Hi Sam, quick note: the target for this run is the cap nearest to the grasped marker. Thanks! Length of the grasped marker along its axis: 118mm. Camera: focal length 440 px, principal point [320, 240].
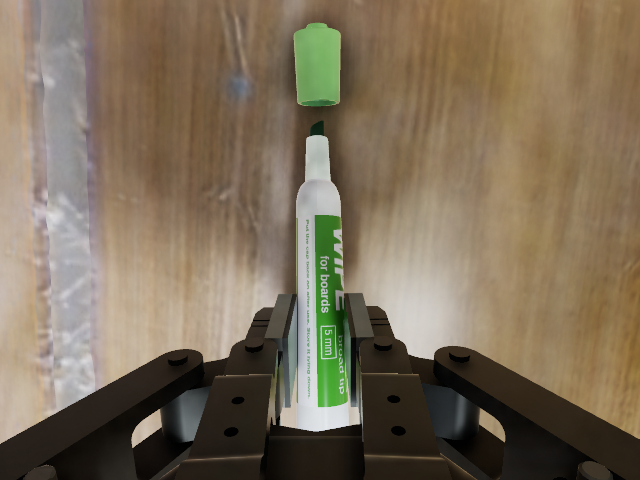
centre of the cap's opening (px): [318, 103]
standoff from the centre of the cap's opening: 6.6 mm
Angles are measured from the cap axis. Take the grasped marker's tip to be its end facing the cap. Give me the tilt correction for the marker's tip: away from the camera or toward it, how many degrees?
Toward the camera, 14°
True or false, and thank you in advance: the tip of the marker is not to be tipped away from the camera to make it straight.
True
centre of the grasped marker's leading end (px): [319, 120]
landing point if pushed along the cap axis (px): [318, 102]
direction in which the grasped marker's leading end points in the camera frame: [-0.02, -0.99, 0.10]
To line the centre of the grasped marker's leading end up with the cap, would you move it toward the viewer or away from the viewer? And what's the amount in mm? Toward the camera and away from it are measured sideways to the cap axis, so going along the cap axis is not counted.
Unclear from this view: somewhere between 2.0 mm toward and 9.0 mm away. I'd look again from closer, or from another side.
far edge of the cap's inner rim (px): [318, 105]
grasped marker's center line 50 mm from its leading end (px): [321, 256]
